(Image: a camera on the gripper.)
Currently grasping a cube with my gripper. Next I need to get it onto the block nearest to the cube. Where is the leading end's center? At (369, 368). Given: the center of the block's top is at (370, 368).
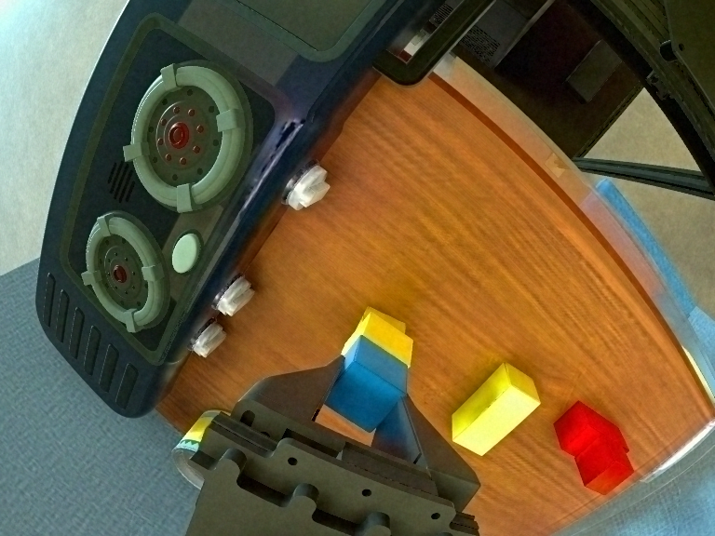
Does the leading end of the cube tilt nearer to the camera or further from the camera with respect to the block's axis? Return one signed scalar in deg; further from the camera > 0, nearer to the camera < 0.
6

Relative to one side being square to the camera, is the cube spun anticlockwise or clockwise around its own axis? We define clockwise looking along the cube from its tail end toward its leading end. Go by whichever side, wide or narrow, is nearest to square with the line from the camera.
Clockwise

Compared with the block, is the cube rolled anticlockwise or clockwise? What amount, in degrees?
Clockwise, 1°

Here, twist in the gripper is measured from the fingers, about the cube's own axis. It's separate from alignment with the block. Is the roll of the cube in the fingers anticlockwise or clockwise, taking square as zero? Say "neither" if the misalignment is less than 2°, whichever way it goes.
Clockwise

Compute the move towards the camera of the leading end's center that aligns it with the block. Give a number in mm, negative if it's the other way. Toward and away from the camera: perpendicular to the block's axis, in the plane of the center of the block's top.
-2

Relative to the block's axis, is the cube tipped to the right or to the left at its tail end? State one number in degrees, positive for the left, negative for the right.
-2

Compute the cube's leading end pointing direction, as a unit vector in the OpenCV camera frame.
[0.14, -0.22, 0.97]

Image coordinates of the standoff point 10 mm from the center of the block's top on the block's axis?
(367, 379)

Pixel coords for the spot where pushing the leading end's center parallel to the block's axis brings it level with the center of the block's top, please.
(370, 365)
